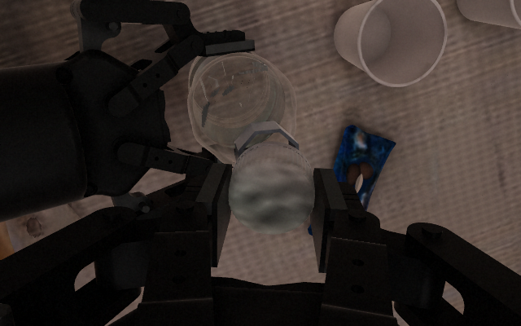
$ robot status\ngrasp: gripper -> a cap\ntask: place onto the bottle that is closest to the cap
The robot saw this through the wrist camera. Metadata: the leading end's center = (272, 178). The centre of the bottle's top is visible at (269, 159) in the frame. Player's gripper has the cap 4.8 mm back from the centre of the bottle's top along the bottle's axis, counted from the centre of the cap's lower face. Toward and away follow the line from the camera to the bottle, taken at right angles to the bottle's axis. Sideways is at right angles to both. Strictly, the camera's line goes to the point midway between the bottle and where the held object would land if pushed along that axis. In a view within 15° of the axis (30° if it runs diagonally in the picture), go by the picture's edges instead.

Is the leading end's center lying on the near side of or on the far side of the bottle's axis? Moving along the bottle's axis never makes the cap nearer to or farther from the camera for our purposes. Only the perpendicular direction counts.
far side
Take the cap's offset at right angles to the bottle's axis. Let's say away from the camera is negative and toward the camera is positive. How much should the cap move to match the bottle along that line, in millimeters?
+5.7 mm
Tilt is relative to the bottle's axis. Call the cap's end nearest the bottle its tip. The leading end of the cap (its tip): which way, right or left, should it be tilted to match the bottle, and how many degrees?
Left, 13°
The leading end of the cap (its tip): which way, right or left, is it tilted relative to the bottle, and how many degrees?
Right, 13°
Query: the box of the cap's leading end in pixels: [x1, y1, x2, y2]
[232, 141, 312, 212]
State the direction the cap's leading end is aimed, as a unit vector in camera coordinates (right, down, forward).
[0.05, -0.43, 0.90]
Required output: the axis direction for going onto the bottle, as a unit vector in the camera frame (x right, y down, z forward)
[-0.15, -0.33, 0.93]
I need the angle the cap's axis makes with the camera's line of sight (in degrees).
28
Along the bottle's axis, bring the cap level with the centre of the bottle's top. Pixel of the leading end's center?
(270, 173)
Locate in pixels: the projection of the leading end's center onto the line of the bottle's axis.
(271, 163)
